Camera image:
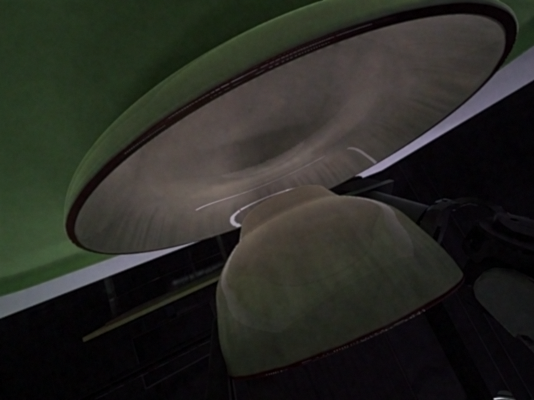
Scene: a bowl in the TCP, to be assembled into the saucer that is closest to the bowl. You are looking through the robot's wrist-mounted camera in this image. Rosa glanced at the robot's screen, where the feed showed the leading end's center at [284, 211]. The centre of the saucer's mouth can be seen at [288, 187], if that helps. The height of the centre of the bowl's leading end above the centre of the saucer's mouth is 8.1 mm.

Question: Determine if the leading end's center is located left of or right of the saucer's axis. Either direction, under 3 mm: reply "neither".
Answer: left

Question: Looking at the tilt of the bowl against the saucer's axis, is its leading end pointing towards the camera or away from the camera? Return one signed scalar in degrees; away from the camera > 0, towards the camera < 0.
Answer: 14

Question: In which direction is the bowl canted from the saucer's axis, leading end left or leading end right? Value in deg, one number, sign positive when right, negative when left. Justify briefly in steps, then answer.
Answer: Leading end at [284, 211]
50 mm back along its center line: [320, 289]
If it were straight, that would be at [318, 287]
The difference has a component of 1.5 px right
At about 1.76 px/mm, that's 1.5 / 1.76 = 0.9 mm
Its back end leans asin(0.9 / 50) = 1° that way, so its leading end points left
So: -1

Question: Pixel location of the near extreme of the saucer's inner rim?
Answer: [258, 77]

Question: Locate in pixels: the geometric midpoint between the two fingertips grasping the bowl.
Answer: [224, 317]

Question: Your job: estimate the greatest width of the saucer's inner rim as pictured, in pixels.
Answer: 470 px

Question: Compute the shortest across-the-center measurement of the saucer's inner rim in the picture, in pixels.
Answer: 127 px

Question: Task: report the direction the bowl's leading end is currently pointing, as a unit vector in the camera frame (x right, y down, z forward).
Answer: [-0.36, -0.83, 0.42]

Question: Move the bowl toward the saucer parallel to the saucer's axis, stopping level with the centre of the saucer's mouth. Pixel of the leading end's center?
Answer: [279, 199]
